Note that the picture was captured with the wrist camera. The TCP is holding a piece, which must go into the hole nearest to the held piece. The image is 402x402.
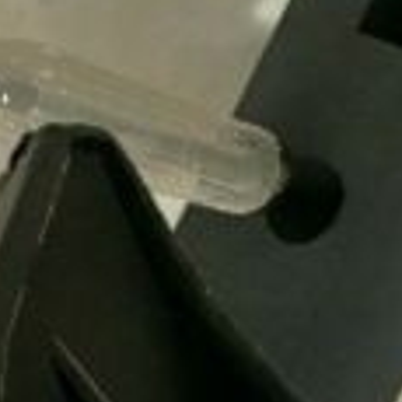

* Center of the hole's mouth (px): (303, 199)
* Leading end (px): (268, 177)
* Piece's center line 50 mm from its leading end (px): (30, 97)
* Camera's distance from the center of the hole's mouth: 15.1 cm
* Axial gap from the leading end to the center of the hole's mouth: 5.6 mm
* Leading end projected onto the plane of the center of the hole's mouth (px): (288, 184)
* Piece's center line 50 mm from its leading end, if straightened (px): (30, 85)
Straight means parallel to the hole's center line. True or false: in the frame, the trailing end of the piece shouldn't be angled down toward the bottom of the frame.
True
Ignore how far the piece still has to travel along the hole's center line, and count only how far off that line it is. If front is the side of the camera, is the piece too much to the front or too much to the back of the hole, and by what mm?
Too much to the back, 4.2 mm.
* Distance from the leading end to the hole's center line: 4.5 mm
